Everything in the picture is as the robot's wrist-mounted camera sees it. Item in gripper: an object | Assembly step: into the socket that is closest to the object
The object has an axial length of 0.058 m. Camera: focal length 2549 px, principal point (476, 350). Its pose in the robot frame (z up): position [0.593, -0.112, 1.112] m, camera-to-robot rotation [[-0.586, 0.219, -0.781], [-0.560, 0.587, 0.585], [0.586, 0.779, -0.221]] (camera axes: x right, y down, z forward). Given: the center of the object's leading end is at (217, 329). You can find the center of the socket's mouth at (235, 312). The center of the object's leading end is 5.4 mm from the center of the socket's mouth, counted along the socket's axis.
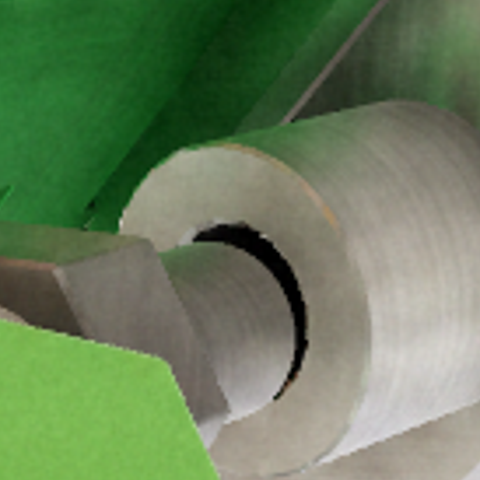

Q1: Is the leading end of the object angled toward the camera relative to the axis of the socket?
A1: No
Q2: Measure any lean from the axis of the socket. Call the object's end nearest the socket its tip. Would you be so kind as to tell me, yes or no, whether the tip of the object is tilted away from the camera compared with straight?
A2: Yes
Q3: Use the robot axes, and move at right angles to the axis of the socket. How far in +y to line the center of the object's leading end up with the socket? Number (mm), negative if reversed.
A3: 3.0
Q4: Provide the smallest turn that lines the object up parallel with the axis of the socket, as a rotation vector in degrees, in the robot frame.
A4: [0, 9, 13]
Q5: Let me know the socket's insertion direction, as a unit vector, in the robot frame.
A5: [-1.00, 0.00, 0.02]
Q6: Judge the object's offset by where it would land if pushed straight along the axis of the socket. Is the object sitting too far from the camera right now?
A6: No
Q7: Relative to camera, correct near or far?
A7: Far
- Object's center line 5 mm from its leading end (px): (174, 345)
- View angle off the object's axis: 30 degrees
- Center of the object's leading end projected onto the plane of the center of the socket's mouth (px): (281, 310)
